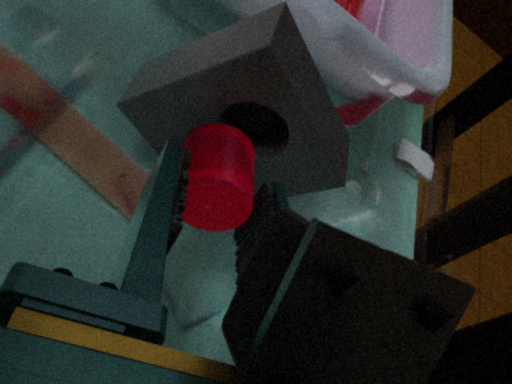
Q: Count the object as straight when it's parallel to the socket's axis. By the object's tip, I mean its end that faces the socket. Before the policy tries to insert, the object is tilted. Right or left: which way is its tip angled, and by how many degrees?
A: Left, 8 degrees

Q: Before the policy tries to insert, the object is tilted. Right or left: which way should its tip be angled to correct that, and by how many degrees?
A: Right, 8 degrees

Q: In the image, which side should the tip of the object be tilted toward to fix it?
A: Right

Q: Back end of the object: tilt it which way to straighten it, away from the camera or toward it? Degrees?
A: Away from the camera, 5°

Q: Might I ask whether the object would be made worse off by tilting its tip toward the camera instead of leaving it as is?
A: No

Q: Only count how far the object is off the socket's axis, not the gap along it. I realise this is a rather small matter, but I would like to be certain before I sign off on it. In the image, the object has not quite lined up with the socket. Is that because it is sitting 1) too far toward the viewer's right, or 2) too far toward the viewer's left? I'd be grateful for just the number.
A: 2
